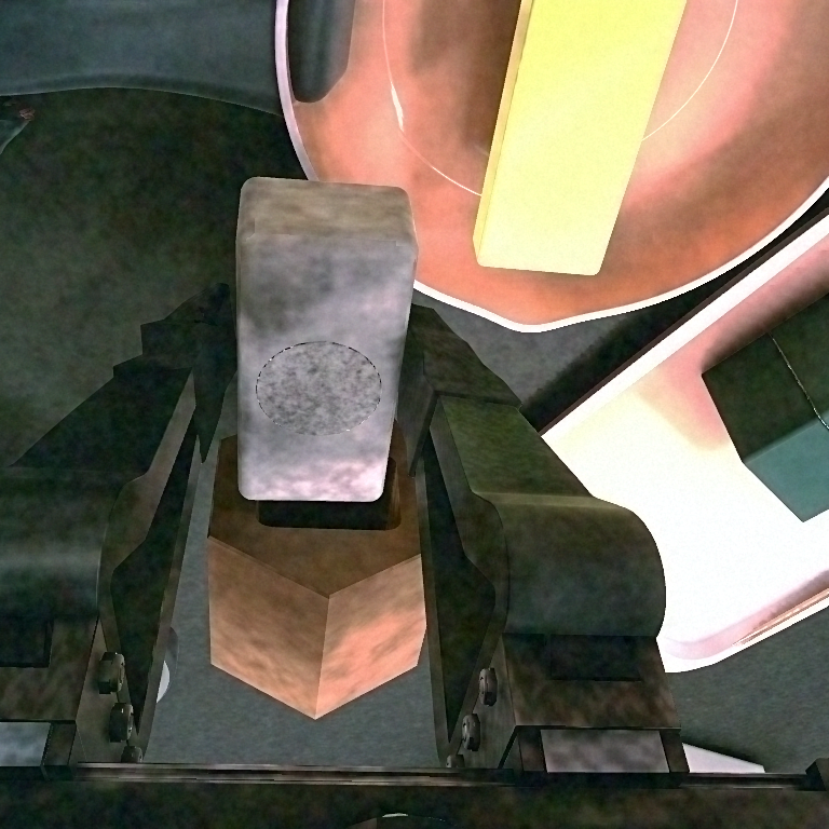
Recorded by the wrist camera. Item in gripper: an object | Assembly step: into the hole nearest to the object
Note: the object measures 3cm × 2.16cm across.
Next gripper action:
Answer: Move the object 4.4 mm right and 1.6 mm to the near side. Then guide it straight in.

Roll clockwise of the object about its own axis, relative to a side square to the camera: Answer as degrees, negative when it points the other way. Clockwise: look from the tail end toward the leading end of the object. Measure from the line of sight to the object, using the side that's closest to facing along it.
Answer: -3

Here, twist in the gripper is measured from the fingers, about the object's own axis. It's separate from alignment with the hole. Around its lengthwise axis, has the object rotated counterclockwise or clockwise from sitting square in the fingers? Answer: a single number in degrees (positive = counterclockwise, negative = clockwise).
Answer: 1

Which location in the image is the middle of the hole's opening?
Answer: x=329, y=489

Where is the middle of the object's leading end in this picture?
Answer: x=310, y=469

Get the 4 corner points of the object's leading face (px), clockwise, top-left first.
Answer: x=244, y=434, x=375, y=438, x=380, y=506, x=239, y=504

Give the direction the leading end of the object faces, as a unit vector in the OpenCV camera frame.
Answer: [-0.12, 0.73, 0.67]

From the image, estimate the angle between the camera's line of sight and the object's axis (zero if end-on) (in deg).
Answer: 44 degrees

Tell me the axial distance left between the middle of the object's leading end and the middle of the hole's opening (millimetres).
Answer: 4.0 mm

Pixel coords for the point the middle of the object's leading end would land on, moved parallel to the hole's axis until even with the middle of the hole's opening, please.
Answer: x=309, y=482

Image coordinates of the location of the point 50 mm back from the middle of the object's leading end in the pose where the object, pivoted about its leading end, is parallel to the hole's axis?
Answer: x=326, y=276

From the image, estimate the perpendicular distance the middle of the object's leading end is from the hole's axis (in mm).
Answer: 4.6 mm
